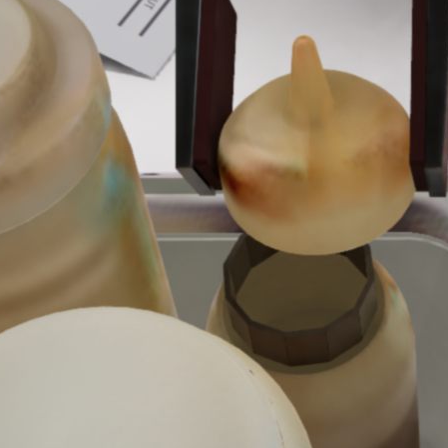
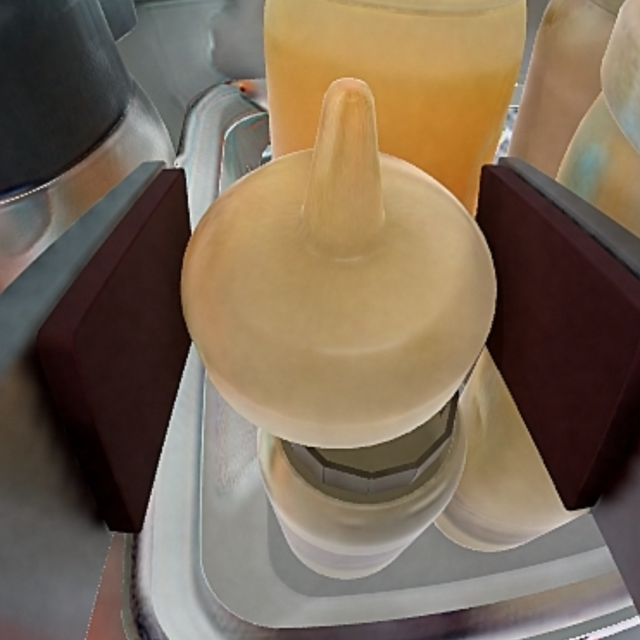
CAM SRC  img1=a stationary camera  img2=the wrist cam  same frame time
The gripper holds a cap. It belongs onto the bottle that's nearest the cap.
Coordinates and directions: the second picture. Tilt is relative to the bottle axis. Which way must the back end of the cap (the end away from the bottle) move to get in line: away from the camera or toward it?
Away from the camera

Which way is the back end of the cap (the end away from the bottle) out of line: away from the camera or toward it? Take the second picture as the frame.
Toward it

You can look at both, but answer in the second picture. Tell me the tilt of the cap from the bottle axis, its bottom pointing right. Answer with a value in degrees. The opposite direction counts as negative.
-1.4

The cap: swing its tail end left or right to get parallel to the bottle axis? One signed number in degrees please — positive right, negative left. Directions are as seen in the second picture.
-1.4

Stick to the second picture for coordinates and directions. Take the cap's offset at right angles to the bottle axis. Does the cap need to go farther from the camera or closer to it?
Farther from the camera, by 2.6 mm.

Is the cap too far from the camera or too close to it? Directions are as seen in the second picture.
Too close to the camera, by 2.6 mm.
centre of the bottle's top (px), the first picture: (298, 271)
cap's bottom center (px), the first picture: (320, 183)
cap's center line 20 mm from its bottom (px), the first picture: (312, 117)
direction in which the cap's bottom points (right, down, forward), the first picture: [0.10, 0.66, 0.74]
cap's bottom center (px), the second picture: (336, 313)
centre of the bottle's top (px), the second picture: (371, 393)
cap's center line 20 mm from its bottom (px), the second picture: (341, 231)
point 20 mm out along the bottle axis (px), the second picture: (379, 343)
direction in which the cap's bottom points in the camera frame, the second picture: [0.01, 0.60, 0.80]
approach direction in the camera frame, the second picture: [0.02, 0.66, 0.75]
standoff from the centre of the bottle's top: 0.0322 m
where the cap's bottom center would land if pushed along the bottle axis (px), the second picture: (334, 401)
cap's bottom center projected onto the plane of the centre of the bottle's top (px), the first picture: (330, 267)
